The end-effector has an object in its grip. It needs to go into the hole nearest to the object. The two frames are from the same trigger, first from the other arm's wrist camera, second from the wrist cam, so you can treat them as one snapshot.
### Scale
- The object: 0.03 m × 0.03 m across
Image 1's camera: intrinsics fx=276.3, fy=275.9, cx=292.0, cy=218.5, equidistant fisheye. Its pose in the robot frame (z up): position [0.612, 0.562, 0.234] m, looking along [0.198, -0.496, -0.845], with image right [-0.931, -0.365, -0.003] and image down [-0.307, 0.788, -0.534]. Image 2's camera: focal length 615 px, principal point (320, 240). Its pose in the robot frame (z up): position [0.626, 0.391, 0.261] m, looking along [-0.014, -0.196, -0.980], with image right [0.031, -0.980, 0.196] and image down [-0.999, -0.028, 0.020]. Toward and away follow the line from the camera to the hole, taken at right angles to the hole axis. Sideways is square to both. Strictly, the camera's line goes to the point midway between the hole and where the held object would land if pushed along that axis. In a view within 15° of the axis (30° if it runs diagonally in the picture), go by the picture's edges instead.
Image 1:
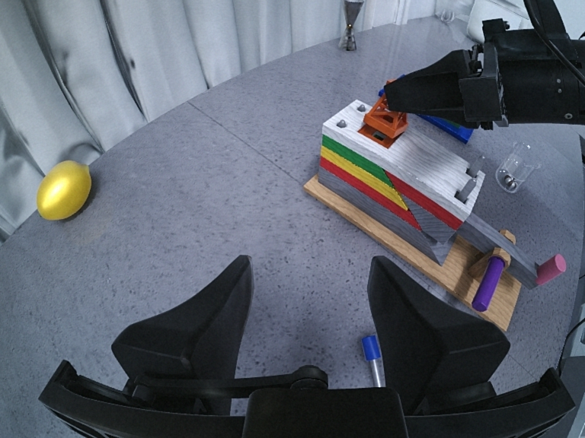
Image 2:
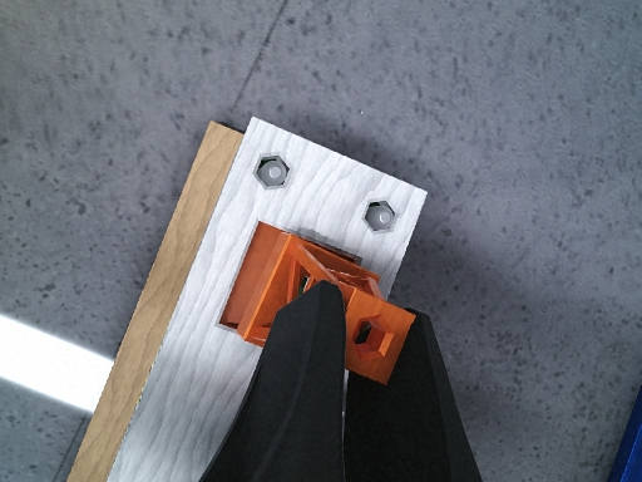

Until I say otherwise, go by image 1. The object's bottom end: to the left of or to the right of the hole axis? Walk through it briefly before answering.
Leading end at (384, 126), hole at (380, 131)
Gap along the axis ≈ 4.1 mm
Pushed straight in, it lands at (383, 129)
Its miss has a component of 2.7 px right
Scale that way ≈ 1.15 px/mm
Offset = 2.7 / 1.15 = 2.3 mm
Answer: right
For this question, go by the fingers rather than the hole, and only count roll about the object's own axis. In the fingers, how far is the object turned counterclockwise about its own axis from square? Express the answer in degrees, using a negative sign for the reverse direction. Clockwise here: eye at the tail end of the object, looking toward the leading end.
-2
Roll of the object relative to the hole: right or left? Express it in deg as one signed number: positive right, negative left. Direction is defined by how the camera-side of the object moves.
-3
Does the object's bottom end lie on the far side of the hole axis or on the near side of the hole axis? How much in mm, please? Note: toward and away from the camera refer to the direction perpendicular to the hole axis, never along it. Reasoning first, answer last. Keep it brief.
Leading end at (384, 126), hole at (380, 131)
Gap along the axis ≈ 4.1 mm
Pushed straight in, it lands at (383, 129)
Its miss has a component of 2.3 px to the far side
Scale that way ≈ 0.67 px/mm
Offset = 2.3 / 0.67 = 3.4 mm
Answer: far side, 3.4 mm
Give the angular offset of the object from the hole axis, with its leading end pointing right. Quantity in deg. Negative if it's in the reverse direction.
-4
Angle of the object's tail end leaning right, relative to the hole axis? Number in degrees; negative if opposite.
4
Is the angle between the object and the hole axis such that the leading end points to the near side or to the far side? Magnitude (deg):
near side, 12°
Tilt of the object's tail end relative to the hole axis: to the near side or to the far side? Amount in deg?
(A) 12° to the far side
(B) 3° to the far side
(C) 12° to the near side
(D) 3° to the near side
A
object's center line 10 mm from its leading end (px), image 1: (388, 116)
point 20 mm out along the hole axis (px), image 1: (385, 112)
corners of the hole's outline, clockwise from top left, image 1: (355, 130), (373, 115), (403, 131), (388, 149)
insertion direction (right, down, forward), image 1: [0.00, 0.53, 0.85]
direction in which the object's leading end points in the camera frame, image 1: [-0.14, 0.66, 0.74]
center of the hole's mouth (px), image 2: (290, 291)
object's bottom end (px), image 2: (304, 301)
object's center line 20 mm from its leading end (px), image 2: (333, 316)
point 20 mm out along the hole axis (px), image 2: (301, 299)
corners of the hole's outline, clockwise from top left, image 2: (258, 218), (360, 259), (321, 362), (216, 324)
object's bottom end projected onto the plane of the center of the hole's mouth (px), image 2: (301, 299)
